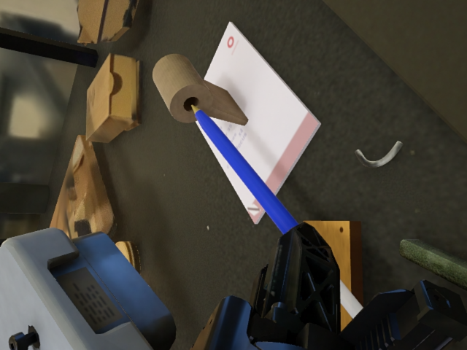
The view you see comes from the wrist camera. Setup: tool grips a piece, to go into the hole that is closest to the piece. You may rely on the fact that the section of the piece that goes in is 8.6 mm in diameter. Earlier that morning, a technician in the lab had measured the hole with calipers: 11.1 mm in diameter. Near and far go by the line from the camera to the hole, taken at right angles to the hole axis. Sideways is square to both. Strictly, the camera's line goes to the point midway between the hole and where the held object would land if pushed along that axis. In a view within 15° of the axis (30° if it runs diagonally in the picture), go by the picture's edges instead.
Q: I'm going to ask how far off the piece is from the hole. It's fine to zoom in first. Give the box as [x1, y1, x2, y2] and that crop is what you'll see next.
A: [150, 60, 250, 160]
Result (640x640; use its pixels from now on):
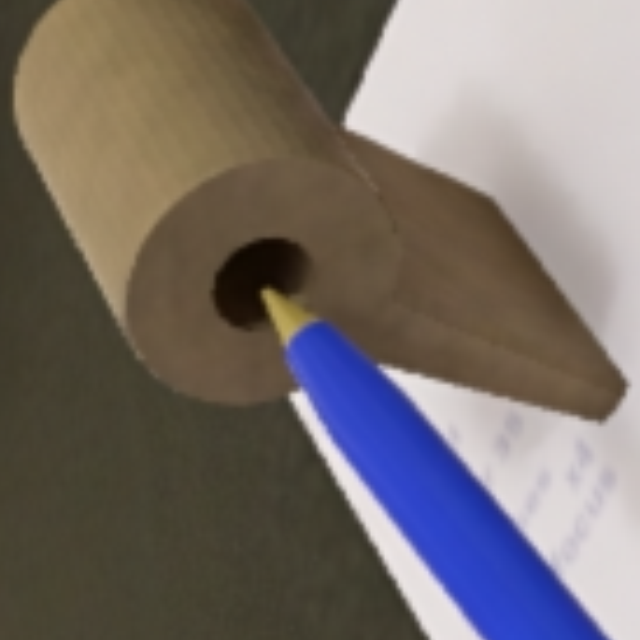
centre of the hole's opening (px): x=264, y=285
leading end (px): x=266, y=291
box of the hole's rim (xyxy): [212, 237, 316, 331]
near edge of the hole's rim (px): x=241, y=246
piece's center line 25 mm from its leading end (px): x=379, y=434
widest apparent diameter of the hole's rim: 109 px
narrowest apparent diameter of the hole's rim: 87 px
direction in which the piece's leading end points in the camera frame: [-0.49, -0.64, 0.59]
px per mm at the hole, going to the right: 9.9
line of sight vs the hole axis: 38°
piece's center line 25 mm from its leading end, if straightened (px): x=351, y=433
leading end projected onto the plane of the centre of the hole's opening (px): x=263, y=287
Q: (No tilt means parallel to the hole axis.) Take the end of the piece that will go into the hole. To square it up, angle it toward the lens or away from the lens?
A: Away from the lens
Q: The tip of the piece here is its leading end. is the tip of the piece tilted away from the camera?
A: no
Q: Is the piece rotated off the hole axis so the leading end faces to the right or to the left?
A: left
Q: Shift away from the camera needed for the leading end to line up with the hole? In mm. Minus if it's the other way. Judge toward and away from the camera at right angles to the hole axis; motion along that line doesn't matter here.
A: -0.2
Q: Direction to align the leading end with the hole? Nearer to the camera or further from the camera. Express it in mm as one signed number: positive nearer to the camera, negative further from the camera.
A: +0.2
